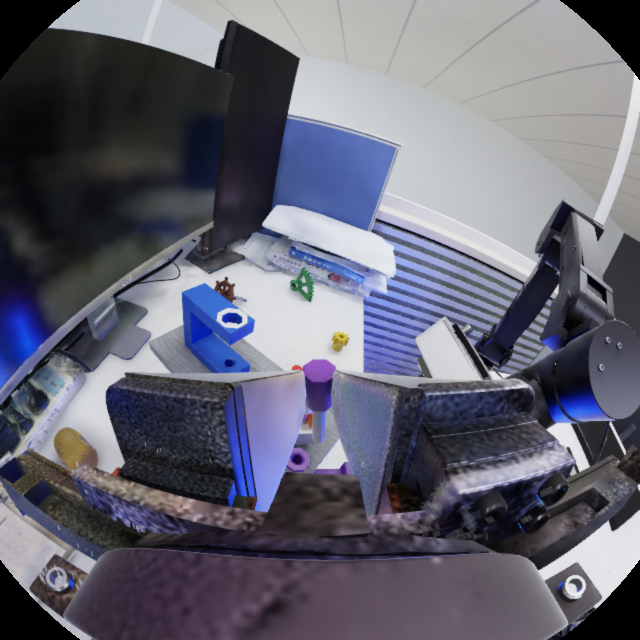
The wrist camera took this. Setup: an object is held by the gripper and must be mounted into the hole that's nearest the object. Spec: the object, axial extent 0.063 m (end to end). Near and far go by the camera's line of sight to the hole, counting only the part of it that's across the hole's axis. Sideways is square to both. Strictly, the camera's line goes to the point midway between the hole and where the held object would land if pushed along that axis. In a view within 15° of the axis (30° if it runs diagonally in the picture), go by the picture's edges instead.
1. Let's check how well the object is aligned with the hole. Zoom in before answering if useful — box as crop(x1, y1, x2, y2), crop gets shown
crop(260, 400, 360, 500)
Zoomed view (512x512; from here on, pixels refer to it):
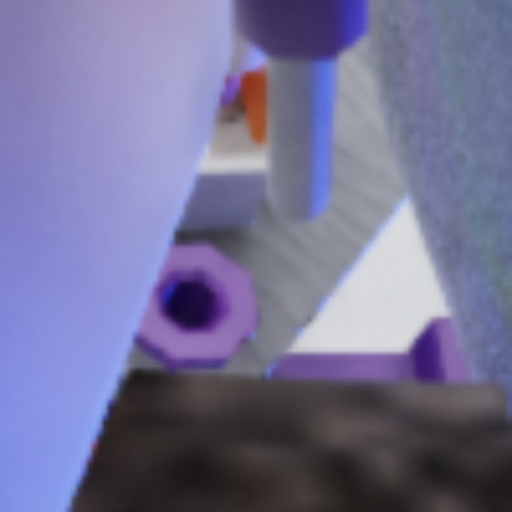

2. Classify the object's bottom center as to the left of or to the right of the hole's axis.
Right

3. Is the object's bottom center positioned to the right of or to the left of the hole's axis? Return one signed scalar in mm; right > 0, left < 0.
+6.2

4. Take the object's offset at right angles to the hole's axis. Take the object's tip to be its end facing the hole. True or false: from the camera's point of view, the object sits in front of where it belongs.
True

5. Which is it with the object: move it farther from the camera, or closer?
Move it farther from the camera, 1.2 mm.

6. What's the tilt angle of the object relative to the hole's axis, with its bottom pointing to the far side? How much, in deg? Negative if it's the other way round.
+6

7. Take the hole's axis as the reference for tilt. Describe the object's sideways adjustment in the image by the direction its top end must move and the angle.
Right, 13°
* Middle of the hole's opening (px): (192, 300)
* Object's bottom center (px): (298, 208)
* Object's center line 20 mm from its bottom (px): (300, 121)
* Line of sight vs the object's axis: 28°
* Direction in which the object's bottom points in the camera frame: [-0.01, 0.80, 0.61]
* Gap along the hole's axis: 37.3 mm
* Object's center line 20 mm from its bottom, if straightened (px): (347, 122)
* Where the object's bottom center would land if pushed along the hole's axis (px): (229, 328)
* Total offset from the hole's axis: 6.3 mm
